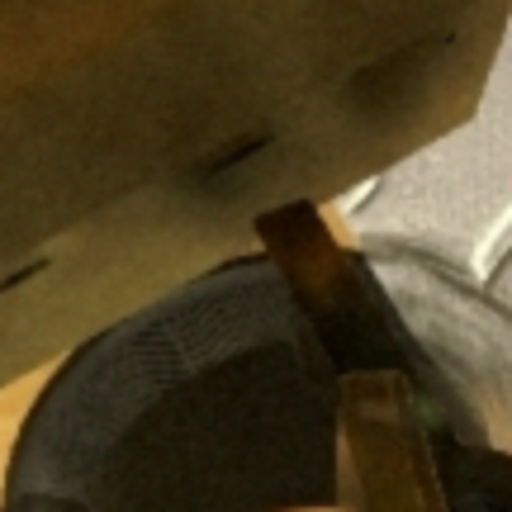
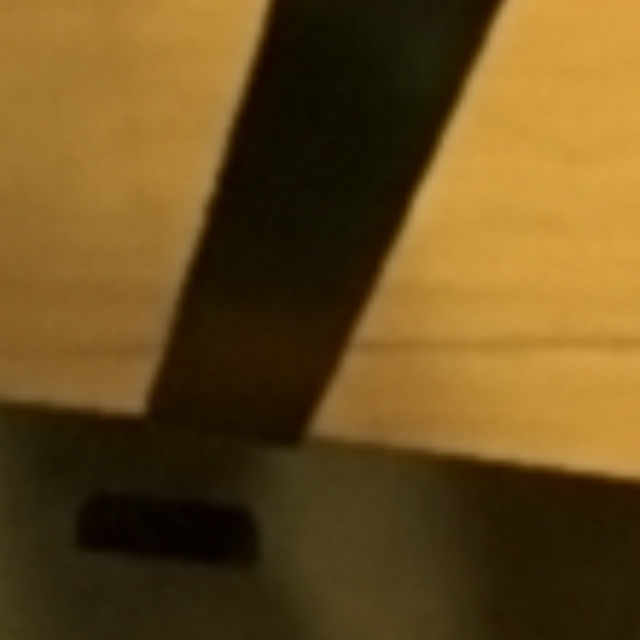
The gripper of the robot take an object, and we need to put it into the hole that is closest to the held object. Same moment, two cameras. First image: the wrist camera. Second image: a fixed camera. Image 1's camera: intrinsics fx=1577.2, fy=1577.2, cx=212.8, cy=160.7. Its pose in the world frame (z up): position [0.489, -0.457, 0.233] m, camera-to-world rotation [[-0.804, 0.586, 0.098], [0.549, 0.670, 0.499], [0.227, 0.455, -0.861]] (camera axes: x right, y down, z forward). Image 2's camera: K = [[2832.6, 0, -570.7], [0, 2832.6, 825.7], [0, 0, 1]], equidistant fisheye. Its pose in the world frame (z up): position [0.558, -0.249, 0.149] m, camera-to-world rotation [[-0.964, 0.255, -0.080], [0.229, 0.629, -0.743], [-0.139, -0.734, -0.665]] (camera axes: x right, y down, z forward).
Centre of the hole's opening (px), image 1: x=240, y=154
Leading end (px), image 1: x=279, y=207
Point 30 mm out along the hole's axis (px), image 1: x=371, y=346
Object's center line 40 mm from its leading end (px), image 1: x=444, y=474
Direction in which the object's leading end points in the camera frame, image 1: [-0.43, -0.72, 0.54]
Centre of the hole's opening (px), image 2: x=169, y=529
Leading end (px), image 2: x=219, y=429
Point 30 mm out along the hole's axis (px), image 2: x=368, y=336
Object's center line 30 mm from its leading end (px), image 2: x=366, y=64
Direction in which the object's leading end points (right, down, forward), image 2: [0.04, 0.37, 0.93]
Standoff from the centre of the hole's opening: 9.6 mm
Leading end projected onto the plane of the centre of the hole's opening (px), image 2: x=164, y=485
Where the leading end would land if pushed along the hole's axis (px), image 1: x=238, y=147
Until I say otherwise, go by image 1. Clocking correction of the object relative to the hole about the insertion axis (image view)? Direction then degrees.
CCW 6 deg
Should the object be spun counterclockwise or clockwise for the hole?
Counterclockwise
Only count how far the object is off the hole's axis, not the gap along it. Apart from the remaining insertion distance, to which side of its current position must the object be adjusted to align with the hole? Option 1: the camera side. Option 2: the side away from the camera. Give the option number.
2
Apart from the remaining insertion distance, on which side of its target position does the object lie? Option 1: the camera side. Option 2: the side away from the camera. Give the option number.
1
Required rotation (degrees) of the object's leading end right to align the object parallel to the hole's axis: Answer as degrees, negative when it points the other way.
-2
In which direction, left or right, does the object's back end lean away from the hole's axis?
Left
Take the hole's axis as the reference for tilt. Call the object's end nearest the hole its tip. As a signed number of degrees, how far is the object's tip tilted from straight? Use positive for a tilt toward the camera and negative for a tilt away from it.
-12°
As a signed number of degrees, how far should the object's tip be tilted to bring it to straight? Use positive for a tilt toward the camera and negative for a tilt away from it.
+12°
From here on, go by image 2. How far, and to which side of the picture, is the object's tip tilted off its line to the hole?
4° to the right
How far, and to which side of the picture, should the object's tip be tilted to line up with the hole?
4° to the left
